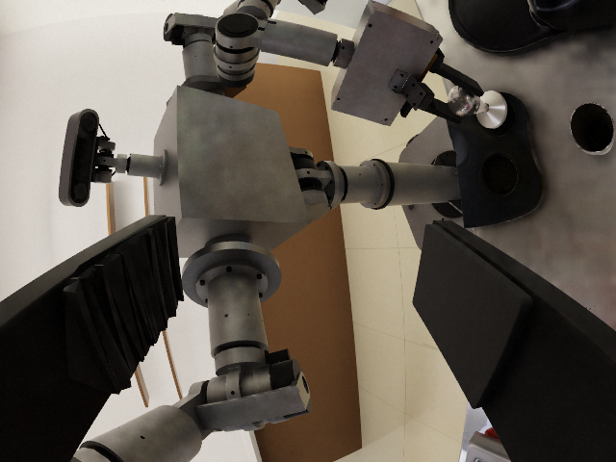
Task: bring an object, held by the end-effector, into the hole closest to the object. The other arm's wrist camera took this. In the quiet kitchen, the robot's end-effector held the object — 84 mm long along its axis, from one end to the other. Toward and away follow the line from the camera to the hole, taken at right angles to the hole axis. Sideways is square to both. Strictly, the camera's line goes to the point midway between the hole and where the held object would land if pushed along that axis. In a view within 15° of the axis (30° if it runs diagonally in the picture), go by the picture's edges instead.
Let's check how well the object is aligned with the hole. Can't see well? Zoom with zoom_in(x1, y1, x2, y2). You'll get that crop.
zoom_in(420, 60, 520, 160)
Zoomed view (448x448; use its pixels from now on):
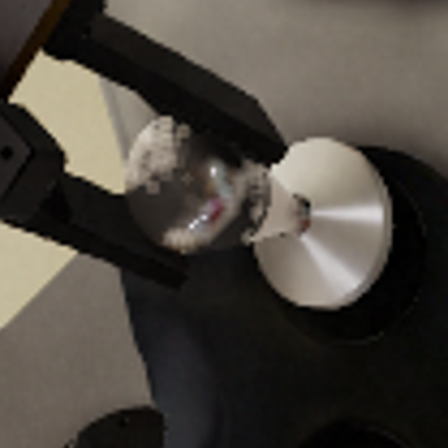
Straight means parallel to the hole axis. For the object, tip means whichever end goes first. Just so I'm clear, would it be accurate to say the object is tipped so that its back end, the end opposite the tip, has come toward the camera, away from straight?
No
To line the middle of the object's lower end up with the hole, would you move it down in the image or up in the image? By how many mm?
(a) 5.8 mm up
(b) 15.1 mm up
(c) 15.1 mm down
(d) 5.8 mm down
d
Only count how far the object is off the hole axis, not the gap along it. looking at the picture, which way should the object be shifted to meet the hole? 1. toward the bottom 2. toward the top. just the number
1
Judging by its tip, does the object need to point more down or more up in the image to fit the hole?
down
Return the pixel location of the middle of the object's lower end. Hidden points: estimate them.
(324,225)
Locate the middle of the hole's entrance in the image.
(340,250)
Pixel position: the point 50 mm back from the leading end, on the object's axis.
(234,197)
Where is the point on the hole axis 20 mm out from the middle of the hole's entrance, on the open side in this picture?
(314,238)
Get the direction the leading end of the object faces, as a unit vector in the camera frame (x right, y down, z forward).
[0.95, -0.09, 0.31]
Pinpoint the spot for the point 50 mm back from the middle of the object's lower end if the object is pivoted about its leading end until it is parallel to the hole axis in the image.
(252,193)
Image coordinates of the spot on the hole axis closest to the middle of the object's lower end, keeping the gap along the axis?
(327,244)
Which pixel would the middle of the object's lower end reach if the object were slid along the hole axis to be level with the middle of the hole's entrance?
(337,231)
